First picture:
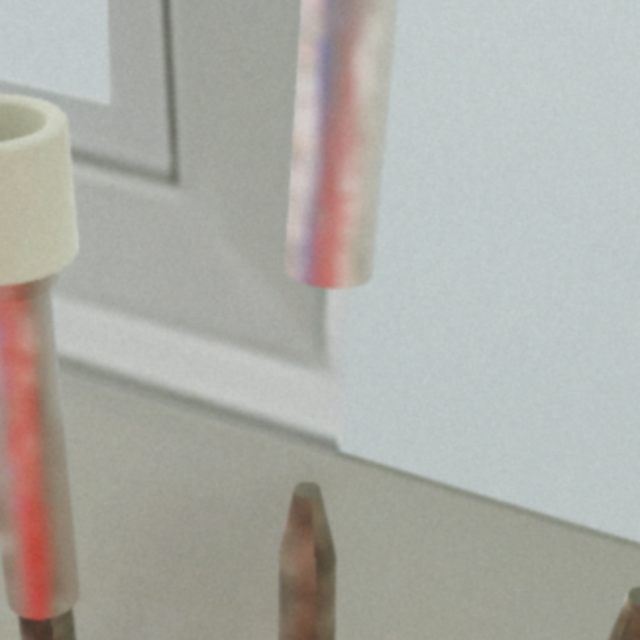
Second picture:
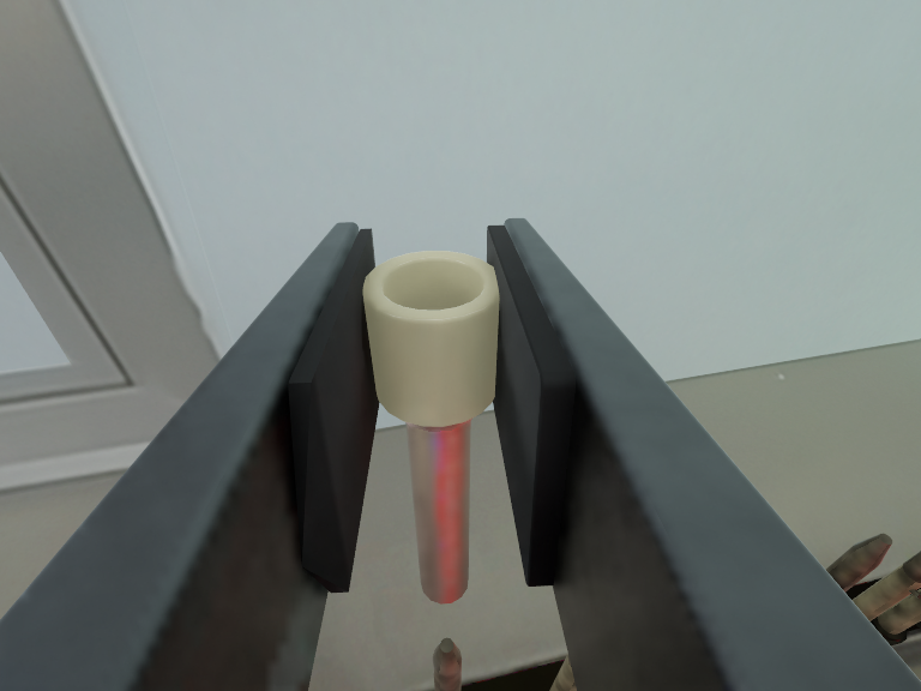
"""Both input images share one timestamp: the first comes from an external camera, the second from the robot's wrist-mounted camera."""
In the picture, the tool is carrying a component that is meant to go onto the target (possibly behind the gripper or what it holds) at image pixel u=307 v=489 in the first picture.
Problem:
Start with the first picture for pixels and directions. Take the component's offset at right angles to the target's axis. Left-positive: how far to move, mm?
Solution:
3 mm

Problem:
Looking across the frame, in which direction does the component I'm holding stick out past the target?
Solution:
To the right.

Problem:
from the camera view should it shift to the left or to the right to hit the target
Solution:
to the left

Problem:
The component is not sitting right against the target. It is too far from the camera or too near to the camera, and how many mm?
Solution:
Too far from the camera, by 4 mm.

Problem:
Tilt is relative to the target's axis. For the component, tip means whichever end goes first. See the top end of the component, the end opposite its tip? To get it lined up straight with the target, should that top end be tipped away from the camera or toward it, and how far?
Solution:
Toward the camera, 5 degrees.

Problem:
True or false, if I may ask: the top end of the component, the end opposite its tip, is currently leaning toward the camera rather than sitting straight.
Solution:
False

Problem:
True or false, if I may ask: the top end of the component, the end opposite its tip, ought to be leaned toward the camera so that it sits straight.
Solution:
True

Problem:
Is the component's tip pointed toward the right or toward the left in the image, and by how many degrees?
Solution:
Toward the left, 3°

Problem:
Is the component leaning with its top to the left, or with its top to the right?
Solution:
Top to the right
